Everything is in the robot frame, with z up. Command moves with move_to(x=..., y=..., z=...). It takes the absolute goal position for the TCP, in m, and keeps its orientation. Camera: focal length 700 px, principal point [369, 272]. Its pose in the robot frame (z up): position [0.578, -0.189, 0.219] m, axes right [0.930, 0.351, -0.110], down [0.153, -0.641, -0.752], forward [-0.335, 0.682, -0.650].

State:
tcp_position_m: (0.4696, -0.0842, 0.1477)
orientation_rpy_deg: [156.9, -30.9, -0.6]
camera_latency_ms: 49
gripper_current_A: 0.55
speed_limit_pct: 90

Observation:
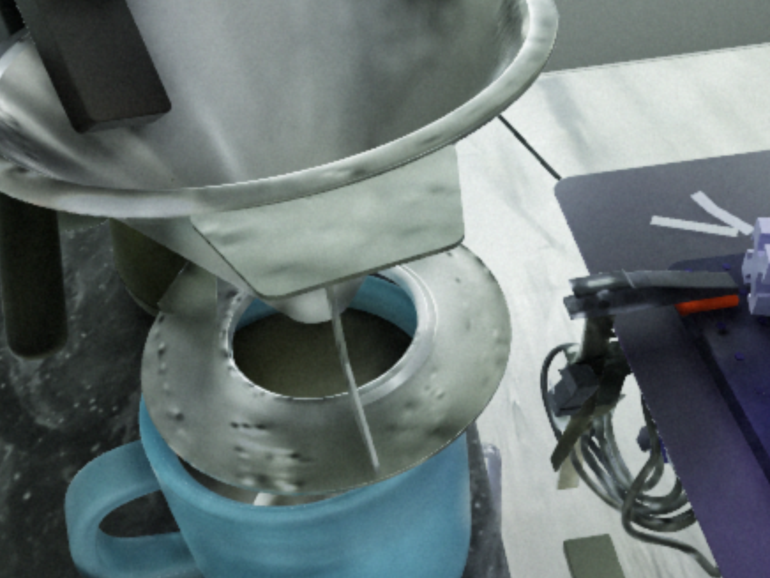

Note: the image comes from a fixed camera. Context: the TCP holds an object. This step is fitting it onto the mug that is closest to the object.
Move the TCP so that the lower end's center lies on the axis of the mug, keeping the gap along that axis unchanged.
move_to(x=0.4679, y=-0.0986, z=0.1477)
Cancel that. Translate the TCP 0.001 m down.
move_to(x=0.4696, y=-0.0842, z=0.1467)
